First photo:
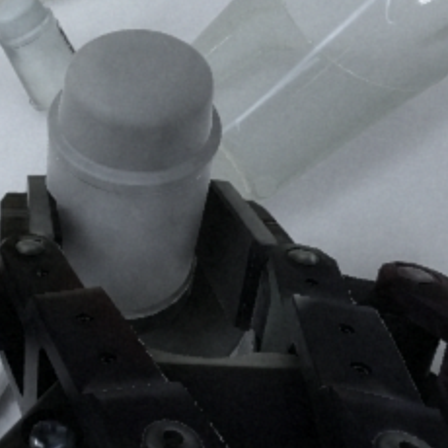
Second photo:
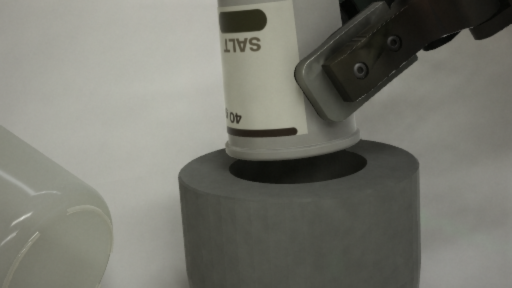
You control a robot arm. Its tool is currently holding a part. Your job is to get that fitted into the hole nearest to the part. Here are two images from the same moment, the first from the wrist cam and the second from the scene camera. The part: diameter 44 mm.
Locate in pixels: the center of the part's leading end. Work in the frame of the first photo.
(115, 250)
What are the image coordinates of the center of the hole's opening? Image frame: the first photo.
(113, 264)
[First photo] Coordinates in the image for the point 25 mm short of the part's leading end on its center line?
(122, 198)
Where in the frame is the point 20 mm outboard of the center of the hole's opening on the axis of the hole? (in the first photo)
(114, 226)
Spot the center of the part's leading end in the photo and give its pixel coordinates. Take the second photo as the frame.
(293, 146)
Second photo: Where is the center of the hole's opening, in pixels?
(297, 164)
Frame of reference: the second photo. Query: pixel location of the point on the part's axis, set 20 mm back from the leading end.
(287, 85)
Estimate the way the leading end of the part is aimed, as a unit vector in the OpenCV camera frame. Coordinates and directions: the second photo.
[0.11, 0.98, 0.18]
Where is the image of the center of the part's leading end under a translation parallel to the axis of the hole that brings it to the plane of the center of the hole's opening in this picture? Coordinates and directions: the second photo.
(294, 164)
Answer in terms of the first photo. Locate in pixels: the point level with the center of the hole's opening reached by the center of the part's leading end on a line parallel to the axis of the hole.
(114, 261)
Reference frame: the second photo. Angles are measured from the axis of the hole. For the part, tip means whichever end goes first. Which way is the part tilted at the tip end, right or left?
Right
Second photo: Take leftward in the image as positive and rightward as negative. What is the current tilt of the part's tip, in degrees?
-3°
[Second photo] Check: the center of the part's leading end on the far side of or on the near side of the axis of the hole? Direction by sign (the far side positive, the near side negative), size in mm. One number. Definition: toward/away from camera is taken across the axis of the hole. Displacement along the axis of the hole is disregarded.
0.1
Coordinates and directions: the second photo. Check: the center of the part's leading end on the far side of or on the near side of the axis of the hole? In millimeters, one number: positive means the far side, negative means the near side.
0.1
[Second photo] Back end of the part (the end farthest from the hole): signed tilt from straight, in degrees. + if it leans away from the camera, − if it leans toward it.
3°
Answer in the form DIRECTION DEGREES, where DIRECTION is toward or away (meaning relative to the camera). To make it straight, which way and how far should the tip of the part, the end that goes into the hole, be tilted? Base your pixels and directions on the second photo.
away 3
